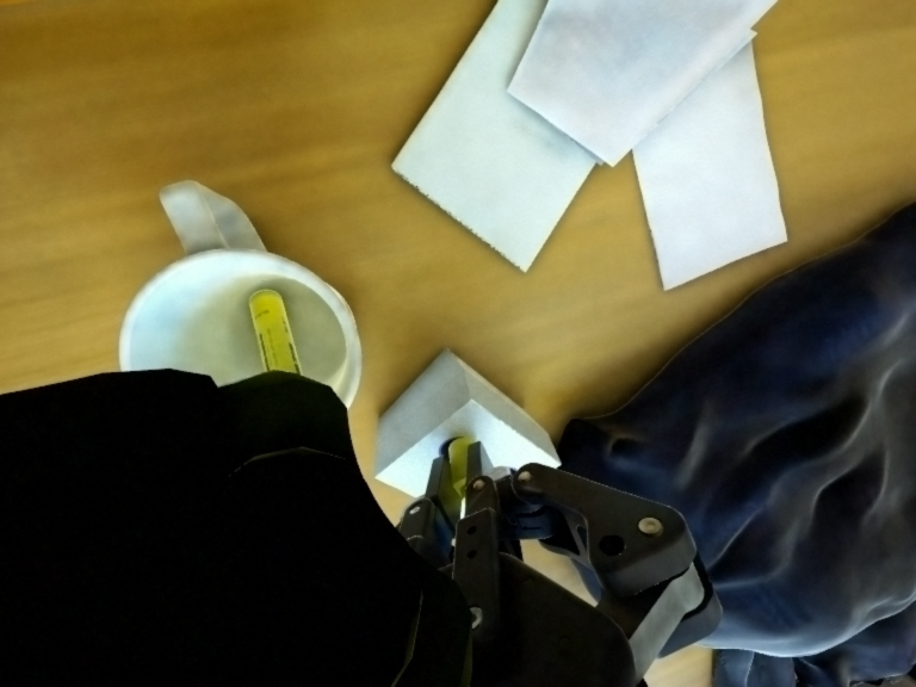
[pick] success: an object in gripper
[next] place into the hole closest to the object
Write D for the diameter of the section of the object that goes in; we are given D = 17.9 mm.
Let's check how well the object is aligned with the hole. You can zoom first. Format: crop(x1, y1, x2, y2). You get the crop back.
crop(390, 380, 510, 500)
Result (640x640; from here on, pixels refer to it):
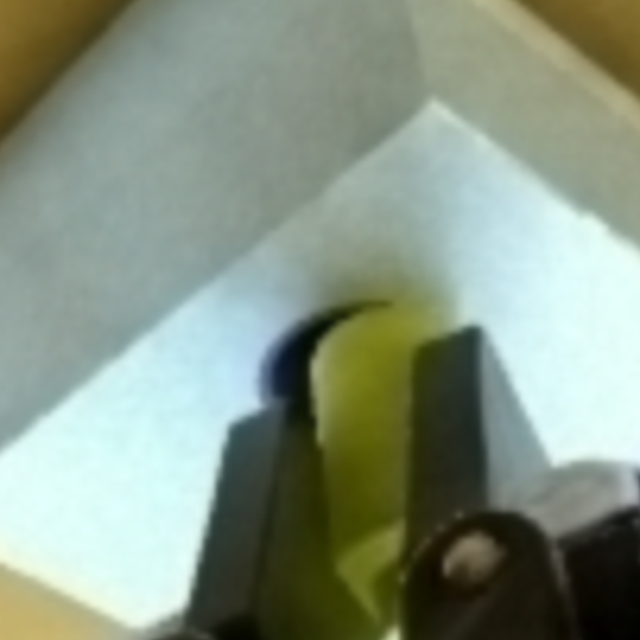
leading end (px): [388, 359]
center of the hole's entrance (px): [357, 374]
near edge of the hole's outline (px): [346, 313]
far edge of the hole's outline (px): [366, 431]
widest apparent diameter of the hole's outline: 177 px
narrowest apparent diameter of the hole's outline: 119 px
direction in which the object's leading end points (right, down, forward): [-0.12, -0.53, 0.84]

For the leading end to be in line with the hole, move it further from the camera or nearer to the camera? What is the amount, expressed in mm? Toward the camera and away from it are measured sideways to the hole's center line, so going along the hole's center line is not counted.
5.4 mm further
